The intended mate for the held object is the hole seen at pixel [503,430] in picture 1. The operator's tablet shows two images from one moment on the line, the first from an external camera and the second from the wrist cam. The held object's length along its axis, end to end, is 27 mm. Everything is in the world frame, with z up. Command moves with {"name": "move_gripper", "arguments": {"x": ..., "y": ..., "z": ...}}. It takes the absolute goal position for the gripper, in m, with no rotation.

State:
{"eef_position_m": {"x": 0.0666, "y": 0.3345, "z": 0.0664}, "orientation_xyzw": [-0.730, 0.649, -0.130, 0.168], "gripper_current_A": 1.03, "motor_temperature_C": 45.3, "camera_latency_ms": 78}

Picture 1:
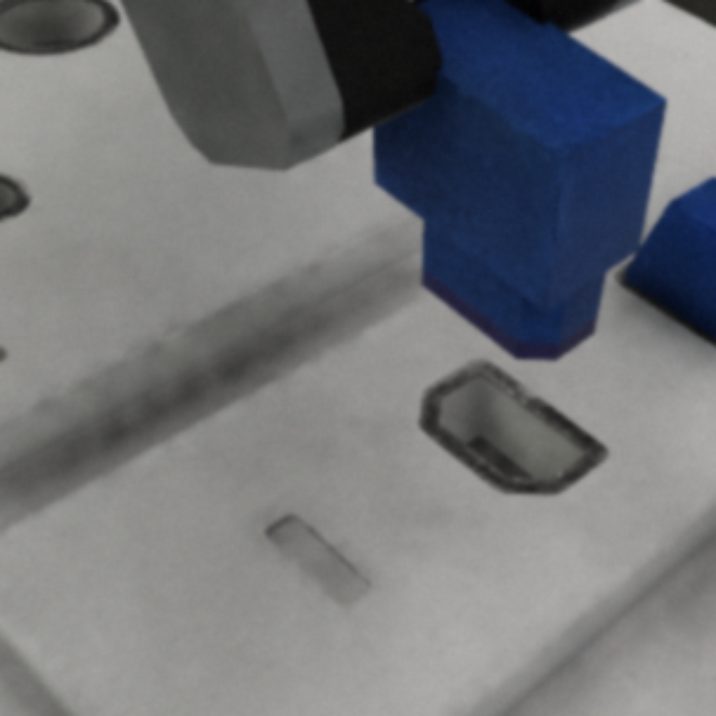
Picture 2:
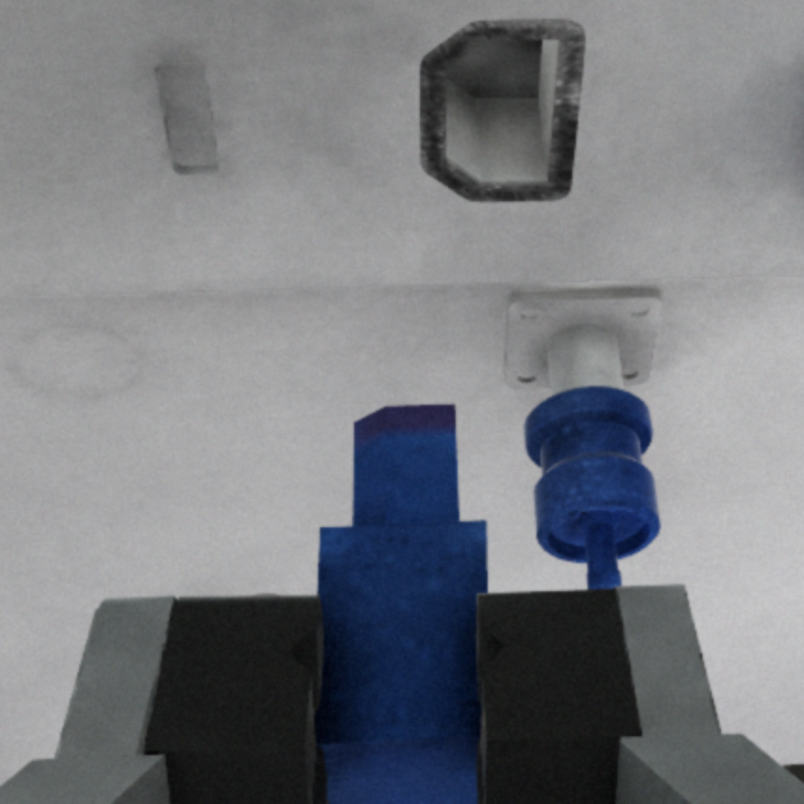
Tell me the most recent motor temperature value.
45.3 C

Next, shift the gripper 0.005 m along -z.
{"name": "move_gripper", "arguments": {"x": 0.0666, "y": 0.3345, "z": 0.0614}}
